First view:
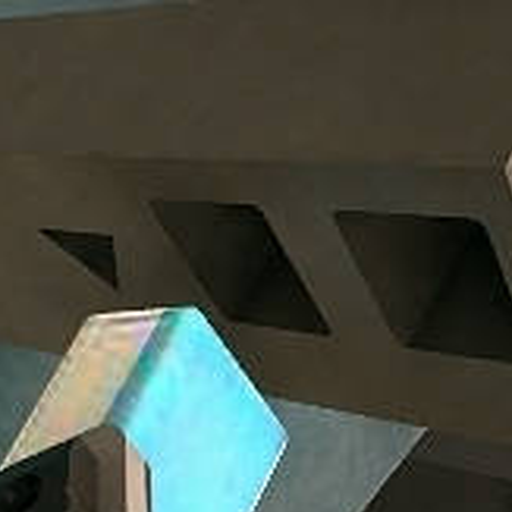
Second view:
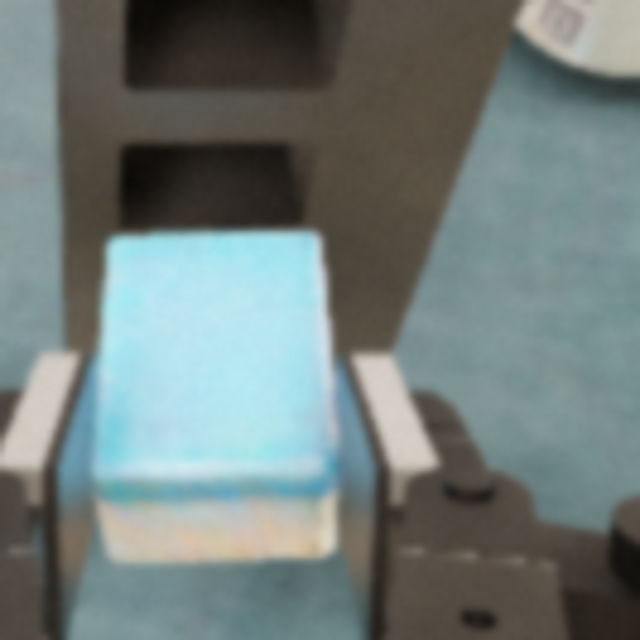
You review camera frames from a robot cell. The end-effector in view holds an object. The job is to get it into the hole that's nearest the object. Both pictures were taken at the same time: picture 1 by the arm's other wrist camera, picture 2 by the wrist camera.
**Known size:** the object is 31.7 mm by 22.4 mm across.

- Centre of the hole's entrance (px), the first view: (240, 268)
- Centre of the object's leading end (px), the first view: (192, 373)
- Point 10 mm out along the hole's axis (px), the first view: (211, 318)
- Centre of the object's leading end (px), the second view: (216, 278)
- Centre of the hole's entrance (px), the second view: (215, 187)
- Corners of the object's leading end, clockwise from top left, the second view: (108, 231), (319, 224), (316, 321), (122, 326)
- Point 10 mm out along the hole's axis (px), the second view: (220, 235)
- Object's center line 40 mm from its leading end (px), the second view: (217, 505)
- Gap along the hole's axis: 21 mm
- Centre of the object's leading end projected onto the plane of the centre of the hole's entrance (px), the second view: (206, 172)
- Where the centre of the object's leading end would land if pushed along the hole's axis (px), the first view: (256, 263)
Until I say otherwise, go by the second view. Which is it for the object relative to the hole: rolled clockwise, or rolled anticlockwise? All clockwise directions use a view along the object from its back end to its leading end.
Anticlockwise
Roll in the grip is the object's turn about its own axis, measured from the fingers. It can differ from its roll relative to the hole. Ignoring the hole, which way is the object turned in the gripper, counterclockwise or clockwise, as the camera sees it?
It's turned counterclockwise in the gripper.
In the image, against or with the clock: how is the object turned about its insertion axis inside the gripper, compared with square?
against the clock
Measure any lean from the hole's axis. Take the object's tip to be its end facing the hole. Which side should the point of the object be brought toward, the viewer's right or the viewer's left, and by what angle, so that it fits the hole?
The viewer's left, 4°
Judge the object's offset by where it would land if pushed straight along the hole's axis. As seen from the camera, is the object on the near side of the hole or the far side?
near
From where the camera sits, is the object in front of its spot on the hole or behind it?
in front
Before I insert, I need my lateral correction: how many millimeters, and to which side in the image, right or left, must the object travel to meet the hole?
1 mm, right
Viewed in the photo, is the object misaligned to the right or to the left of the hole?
Left
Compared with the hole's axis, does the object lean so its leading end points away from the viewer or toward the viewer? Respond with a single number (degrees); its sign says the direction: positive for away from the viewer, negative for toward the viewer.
7
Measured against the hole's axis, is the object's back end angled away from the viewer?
No
